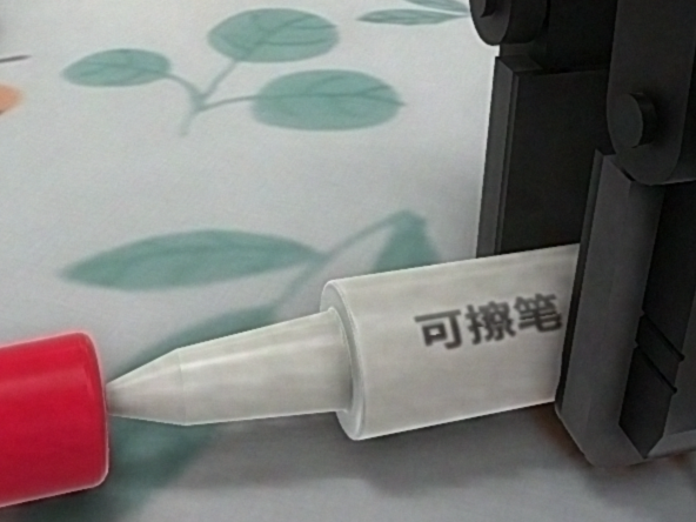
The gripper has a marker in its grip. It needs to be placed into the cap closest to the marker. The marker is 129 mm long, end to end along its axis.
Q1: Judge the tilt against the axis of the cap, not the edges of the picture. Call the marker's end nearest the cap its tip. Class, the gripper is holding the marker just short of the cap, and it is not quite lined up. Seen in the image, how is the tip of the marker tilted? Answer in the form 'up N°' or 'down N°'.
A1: up 2°

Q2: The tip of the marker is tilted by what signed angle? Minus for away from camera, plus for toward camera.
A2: -5°

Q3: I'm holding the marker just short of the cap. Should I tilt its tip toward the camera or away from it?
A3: Toward the camera.

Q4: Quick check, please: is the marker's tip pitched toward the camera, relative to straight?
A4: No
